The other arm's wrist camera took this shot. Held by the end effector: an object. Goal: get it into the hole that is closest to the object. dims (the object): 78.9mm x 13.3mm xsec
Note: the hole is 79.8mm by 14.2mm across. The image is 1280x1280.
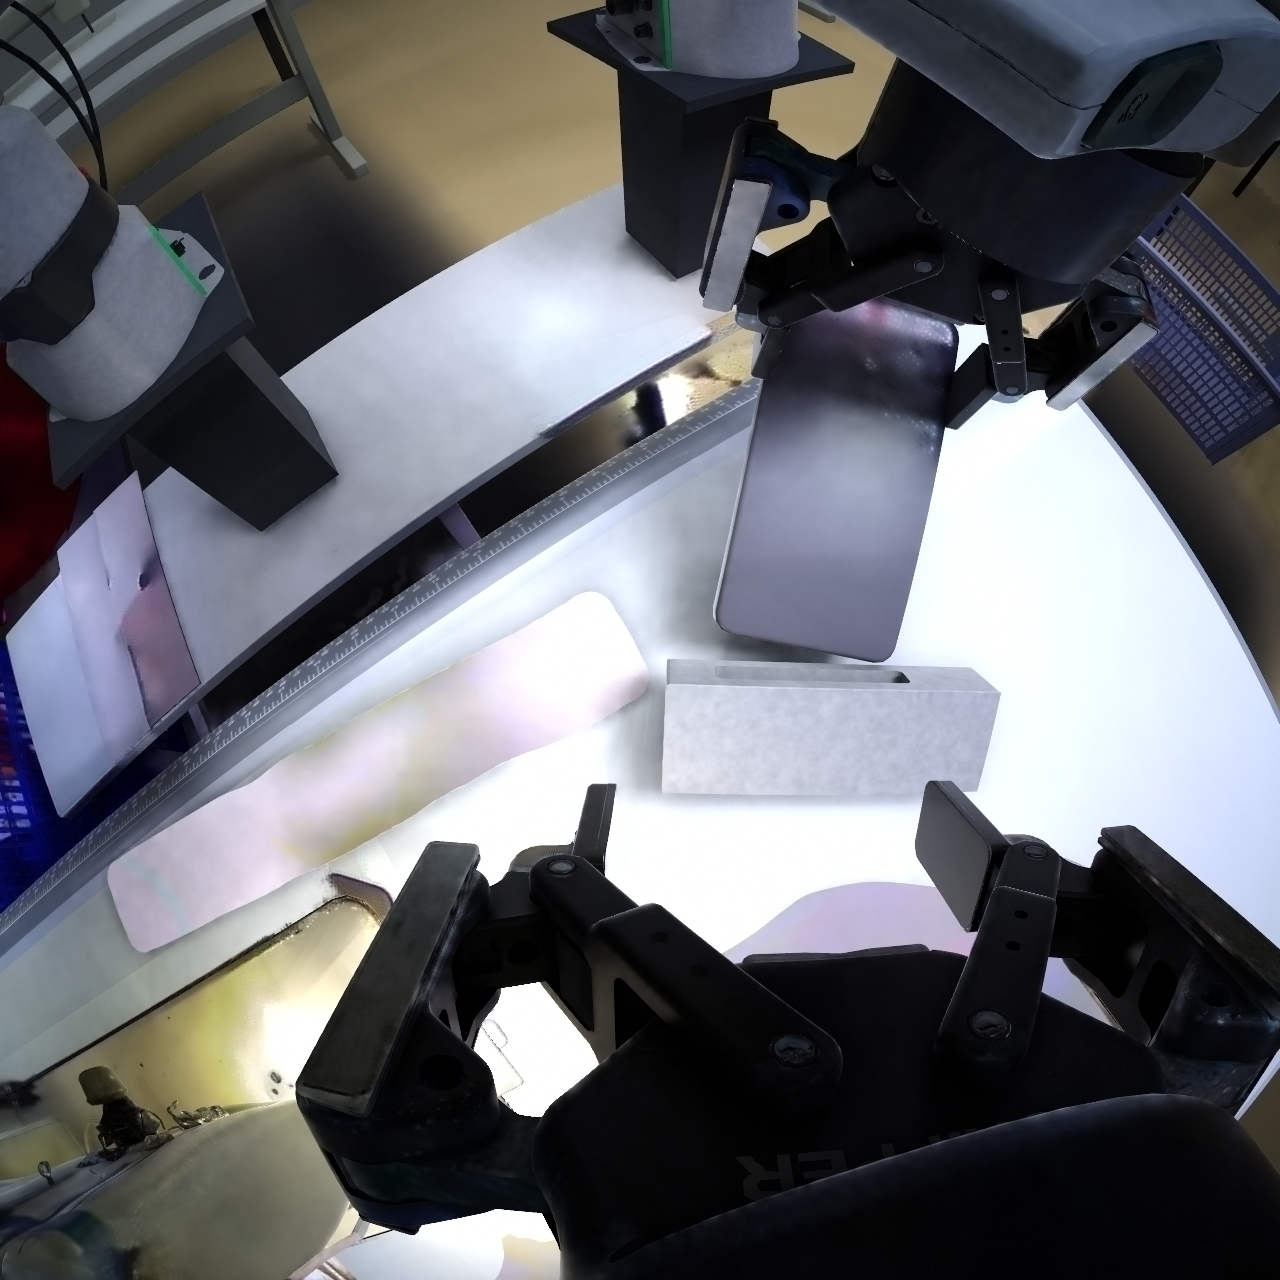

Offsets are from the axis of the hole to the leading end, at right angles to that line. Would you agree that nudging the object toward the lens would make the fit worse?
No
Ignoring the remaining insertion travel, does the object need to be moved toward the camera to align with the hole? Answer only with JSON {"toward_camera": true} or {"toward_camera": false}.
{"toward_camera": true}
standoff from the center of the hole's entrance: 6.8 mm
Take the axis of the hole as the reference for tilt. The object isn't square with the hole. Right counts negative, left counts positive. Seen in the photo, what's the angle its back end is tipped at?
-8°
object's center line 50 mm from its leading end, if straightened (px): (812, 526)
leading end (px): (801, 646)
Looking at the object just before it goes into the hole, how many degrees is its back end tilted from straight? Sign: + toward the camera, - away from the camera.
-7°
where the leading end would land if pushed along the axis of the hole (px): (800, 662)
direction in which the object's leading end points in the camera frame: [-0.19, 0.96, 0.22]
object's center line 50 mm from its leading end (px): (829, 528)
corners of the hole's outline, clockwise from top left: (713, 665), (900, 670), (912, 683), (716, 678)
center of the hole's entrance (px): (814, 674)
